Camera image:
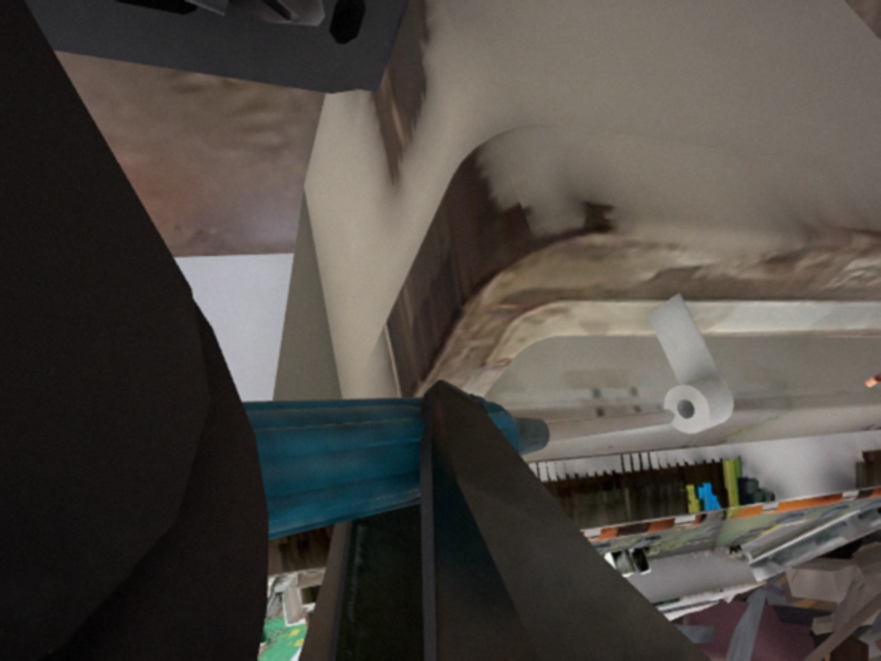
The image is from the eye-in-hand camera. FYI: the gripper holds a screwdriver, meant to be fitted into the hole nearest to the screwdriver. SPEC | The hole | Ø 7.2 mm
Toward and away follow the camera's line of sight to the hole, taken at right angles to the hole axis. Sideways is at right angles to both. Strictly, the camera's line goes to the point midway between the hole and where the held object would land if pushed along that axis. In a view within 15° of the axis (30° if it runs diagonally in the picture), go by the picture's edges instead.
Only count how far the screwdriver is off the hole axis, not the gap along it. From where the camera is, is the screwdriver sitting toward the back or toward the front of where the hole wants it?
back
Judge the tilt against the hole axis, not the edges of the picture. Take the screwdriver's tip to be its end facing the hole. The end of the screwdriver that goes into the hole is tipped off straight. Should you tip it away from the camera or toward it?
toward
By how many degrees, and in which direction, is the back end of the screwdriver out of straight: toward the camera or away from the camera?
15°, toward the camera
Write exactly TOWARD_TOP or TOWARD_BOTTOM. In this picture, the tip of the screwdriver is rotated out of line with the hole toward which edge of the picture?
TOWARD_BOTTOM
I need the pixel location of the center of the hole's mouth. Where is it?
[685, 409]
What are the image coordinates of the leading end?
[673, 415]
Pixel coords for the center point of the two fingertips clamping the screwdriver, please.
[440, 442]
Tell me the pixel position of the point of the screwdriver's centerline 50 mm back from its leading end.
[612, 423]
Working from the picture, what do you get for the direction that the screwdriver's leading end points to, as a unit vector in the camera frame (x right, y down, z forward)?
[0.64, 0.05, 0.77]
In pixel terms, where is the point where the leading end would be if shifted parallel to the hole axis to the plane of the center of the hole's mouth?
[678, 413]
